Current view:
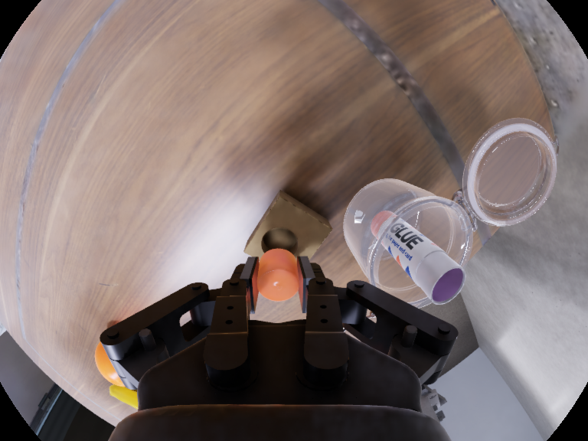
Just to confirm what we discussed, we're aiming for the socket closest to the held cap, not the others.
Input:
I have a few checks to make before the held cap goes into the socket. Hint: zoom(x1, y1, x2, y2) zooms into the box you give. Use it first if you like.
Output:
zoom(210, 210, 320, 320)
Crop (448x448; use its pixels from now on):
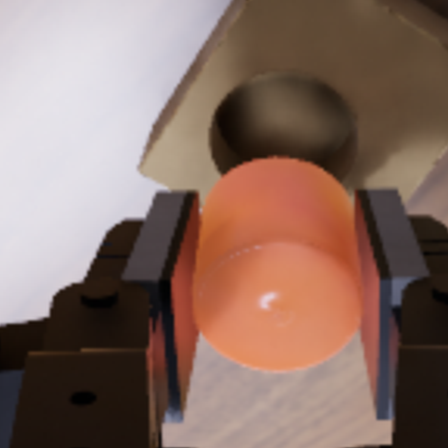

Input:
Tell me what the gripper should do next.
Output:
Move the held cap 0.5 mm right and 8.0 mm towards the camera. Then push it straight in.
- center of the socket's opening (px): (283, 141)
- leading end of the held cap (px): (278, 225)
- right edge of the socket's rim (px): (358, 143)
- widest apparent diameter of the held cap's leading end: 155 px
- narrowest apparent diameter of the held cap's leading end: 131 px
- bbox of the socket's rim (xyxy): [208, 71, 358, 206]
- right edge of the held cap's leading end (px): (355, 226)
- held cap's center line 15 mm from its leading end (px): (278, 273)
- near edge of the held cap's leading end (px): (280, 156)
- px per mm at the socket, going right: 5.3
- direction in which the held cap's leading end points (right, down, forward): [-0.06, -0.35, 0.93]
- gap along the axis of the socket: 17.7 mm
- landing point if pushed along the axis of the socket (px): (279, 178)
